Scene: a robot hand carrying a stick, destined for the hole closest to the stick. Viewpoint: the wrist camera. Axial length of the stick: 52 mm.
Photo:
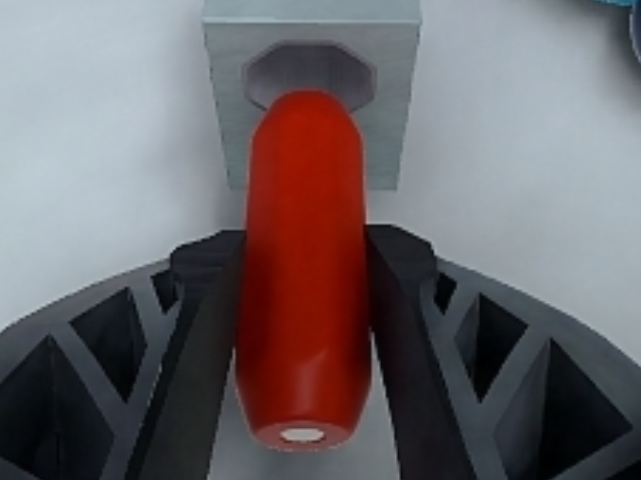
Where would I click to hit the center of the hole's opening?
(309, 83)

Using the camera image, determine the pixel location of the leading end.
(307, 112)

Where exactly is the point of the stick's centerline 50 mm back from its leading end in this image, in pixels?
(303, 419)

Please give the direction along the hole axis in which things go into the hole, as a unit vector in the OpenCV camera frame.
[0.00, -0.76, 0.65]

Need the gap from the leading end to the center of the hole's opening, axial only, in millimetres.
1.9 mm

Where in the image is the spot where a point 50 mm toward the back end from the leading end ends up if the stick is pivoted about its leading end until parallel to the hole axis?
(300, 425)

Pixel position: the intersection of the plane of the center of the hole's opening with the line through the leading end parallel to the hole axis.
(307, 103)

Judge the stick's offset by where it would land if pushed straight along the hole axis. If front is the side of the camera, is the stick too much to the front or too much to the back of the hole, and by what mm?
Too much to the back, 5.6 mm.
